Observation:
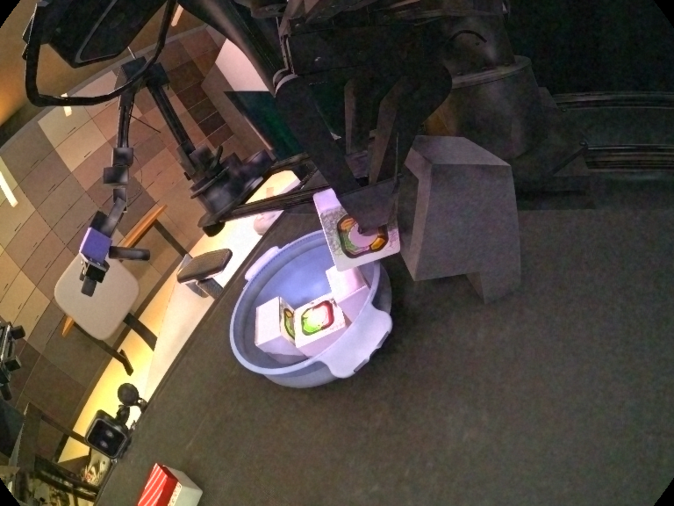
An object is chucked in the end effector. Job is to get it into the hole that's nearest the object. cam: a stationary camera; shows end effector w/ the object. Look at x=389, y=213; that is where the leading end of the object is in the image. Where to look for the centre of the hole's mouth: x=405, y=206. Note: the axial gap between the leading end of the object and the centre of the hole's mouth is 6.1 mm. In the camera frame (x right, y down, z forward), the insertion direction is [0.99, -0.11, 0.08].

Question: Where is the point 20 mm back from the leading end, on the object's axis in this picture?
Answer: x=355, y=224
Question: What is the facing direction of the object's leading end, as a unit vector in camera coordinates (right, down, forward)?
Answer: [0.95, -0.32, 0.03]
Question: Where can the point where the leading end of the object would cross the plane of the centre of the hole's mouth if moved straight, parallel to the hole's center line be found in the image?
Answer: x=400, y=212
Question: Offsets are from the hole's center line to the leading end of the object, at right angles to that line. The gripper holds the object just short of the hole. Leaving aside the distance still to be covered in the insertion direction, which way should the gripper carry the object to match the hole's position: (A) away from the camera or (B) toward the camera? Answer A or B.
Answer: B
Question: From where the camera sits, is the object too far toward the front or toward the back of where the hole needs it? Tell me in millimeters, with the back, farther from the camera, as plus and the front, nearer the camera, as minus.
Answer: +11 mm
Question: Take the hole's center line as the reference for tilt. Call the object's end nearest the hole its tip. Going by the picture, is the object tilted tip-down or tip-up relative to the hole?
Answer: tip-up
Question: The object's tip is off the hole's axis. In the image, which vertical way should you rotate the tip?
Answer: Down
